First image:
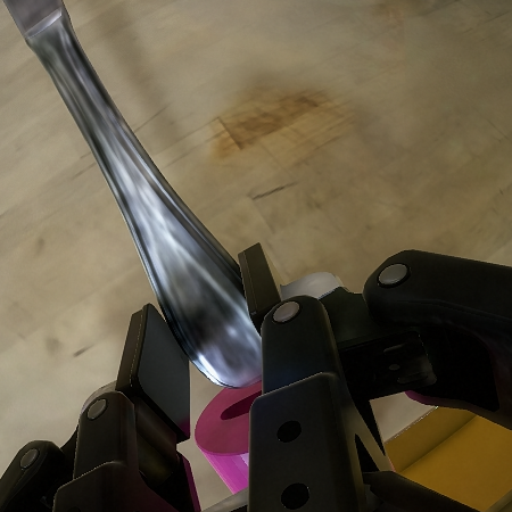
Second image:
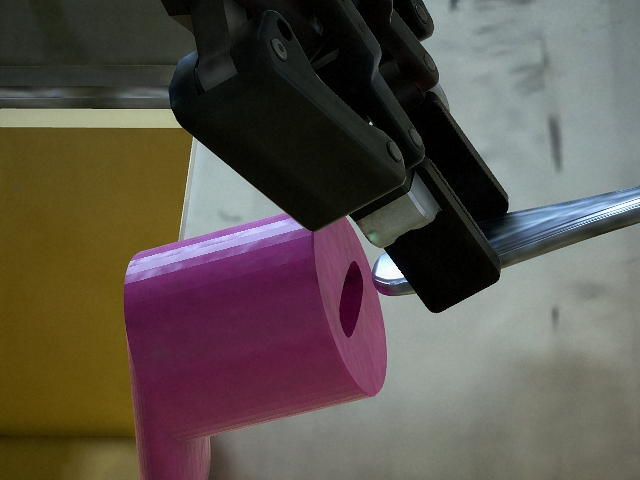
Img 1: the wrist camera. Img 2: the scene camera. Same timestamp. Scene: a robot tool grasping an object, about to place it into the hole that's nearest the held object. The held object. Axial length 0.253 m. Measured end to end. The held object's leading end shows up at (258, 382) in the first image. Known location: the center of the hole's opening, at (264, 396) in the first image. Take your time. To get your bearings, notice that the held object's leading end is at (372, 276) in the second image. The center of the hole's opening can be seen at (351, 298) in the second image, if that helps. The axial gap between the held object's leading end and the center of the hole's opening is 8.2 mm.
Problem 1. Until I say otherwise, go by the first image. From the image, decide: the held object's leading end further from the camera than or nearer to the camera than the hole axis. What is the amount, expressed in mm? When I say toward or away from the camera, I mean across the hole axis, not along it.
6.1 mm nearer
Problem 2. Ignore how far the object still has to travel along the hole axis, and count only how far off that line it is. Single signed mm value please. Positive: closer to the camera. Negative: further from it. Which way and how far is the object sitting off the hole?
6.1
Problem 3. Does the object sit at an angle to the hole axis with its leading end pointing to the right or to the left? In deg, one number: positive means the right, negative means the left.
1
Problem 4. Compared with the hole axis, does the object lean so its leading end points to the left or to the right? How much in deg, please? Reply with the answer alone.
1° right
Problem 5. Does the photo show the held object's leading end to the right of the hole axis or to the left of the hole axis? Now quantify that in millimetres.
0.6 mm right
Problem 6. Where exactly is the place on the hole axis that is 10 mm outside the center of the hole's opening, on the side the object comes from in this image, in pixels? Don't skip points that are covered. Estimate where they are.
(249, 372)
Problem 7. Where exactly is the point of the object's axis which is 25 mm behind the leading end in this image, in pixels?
(215, 313)
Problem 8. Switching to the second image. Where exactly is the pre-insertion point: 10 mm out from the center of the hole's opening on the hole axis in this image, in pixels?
(387, 289)
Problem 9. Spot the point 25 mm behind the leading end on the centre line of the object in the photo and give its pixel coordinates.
(463, 251)
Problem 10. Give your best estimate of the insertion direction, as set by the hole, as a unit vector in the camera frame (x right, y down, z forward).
[-0.93, 0.24, 0.29]
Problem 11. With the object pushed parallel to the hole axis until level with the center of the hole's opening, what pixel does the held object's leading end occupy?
(342, 284)
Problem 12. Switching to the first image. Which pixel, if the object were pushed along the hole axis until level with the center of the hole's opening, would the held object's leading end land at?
(271, 403)
